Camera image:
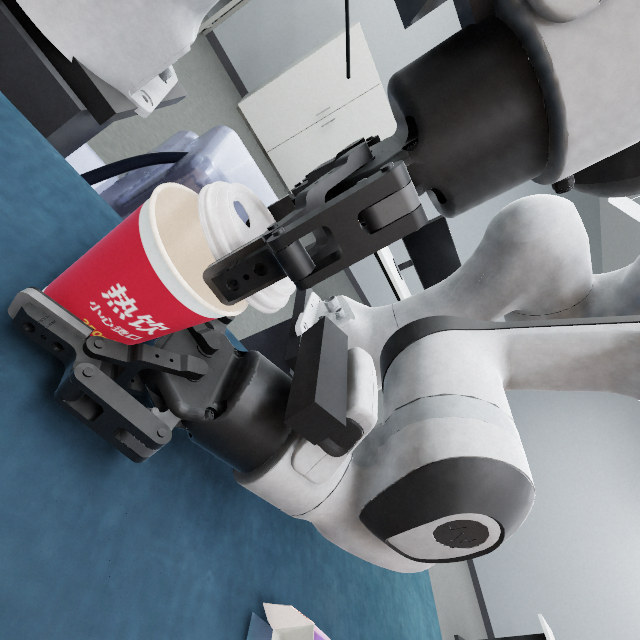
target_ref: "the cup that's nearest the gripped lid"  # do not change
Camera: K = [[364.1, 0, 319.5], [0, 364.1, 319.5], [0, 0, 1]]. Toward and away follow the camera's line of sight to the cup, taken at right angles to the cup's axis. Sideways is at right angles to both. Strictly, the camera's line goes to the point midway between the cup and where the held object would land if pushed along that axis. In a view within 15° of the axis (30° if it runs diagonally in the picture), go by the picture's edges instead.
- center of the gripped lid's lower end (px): (246, 250)
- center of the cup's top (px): (209, 249)
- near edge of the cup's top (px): (171, 267)
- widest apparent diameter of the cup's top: 151 px
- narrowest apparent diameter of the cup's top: 69 px
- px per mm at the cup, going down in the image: 1.9
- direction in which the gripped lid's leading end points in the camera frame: [-0.88, 0.37, 0.29]
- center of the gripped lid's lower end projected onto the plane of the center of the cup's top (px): (231, 257)

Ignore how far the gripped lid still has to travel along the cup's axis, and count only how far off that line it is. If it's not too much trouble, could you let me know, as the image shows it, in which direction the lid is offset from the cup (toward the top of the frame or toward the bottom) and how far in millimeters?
Toward the bottom of the frame, 10 mm

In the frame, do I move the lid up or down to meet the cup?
up

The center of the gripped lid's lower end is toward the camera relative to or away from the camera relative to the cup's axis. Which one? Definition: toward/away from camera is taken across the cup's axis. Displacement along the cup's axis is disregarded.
away

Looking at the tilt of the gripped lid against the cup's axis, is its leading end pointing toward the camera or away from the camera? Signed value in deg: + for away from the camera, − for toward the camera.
-0.7

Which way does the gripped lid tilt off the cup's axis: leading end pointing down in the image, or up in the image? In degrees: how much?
up, 0.2°
